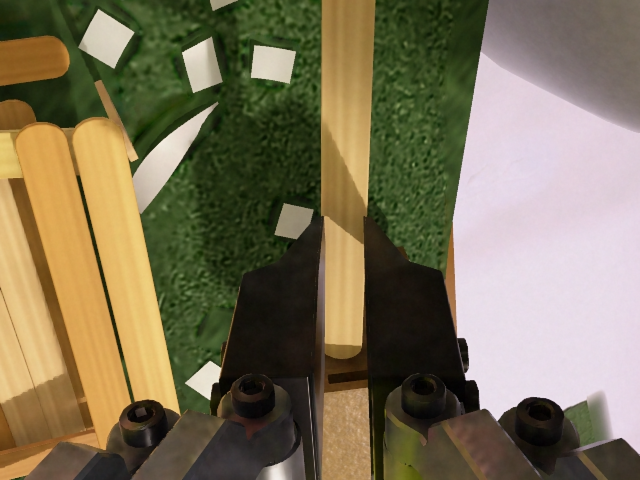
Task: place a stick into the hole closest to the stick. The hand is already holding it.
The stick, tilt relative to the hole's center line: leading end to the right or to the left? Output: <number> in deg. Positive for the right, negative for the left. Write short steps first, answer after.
Leading end at (341, 357)
50 mm back along its center line: (345, 160)
If it were straight, that would be at (326, 158)
The difference has a component of 18.7 px to the right
At about 4.96 px/mm, that's 18.7 / 4.96 = 3.8 mm
Its rear end leans asin(3.8 / 50) = 4° that way, so its leading end points to the left
=> -4
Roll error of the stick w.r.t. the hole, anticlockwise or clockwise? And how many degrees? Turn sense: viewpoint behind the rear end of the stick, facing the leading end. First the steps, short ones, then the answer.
Across its leading end, its midline runs from (325, 356) to (356, 357)
Matched to the hole, that would run from (325, 358) to (356, 356)
So it's rolled about 9° clockwise
=> 9 degrees clockwise
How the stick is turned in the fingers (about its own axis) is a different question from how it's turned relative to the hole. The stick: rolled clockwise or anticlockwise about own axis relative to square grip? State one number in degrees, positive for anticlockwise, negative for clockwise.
-1
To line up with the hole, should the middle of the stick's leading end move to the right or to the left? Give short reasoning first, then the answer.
Leading end at (341, 357), hole at (352, 376)
Gap along the axis ≈ 1.9 mm
Pushed straight in, it lands at (341, 363)
Its miss has a component of 9.5 px to the left
Scale that way ≈ 4.27 px/mm
Offset = 9.5 / 4.27 = 2.2 mm
=> Right
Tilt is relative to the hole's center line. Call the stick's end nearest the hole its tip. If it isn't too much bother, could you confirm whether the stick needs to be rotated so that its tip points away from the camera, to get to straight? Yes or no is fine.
No
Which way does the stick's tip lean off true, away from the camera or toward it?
Away
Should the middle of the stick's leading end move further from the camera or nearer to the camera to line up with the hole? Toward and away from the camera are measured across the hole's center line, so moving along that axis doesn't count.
Nearer
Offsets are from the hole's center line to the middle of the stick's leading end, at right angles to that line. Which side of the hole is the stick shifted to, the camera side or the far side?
The far side, 5.0 mm.
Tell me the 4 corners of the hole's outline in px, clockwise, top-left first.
(327, 374), (374, 368), (377, 378), (328, 384)
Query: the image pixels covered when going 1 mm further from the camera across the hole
2.8
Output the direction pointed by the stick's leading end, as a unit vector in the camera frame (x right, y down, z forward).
[0.00, 0.87, 0.49]
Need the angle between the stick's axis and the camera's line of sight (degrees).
51
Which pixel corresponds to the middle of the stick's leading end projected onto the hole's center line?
(351, 369)
